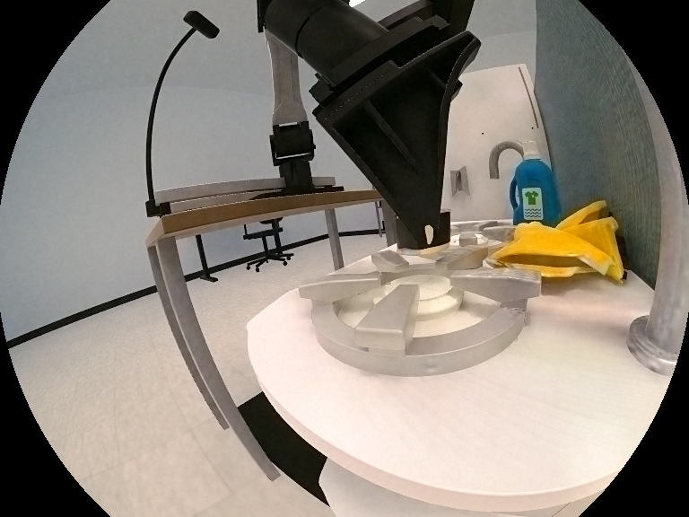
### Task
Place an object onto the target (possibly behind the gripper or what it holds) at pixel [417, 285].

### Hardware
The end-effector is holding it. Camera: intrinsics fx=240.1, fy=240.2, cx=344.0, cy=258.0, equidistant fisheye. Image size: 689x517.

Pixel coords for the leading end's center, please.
[423, 250]
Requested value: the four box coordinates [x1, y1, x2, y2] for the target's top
[382, 274, 453, 300]
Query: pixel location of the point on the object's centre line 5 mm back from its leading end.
[422, 242]
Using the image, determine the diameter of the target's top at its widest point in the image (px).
71 px
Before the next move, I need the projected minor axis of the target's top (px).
25 px
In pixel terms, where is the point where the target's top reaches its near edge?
[418, 299]
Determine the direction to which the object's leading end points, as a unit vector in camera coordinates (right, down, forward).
[0.18, 0.97, 0.17]
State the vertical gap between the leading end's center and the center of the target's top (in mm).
19.0 mm
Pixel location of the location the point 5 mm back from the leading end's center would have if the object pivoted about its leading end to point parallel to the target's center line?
[422, 242]
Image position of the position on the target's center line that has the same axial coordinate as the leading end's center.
[415, 254]
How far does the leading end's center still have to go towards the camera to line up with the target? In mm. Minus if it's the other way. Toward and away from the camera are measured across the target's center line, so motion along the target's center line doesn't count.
8.6
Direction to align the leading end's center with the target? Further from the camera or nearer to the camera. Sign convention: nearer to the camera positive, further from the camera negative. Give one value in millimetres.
8.6
